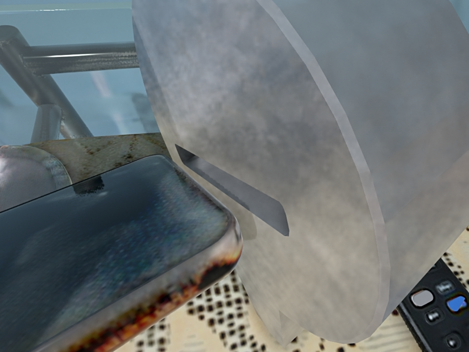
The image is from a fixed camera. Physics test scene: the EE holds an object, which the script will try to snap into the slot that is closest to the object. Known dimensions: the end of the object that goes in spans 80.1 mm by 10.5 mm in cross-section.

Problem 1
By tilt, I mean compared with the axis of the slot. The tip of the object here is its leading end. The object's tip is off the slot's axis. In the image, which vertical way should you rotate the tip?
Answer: Up
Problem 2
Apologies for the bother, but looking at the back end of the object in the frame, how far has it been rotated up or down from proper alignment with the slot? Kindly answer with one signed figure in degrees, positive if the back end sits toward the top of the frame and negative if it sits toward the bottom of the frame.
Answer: +3°
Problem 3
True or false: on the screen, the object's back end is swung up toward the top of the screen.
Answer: True
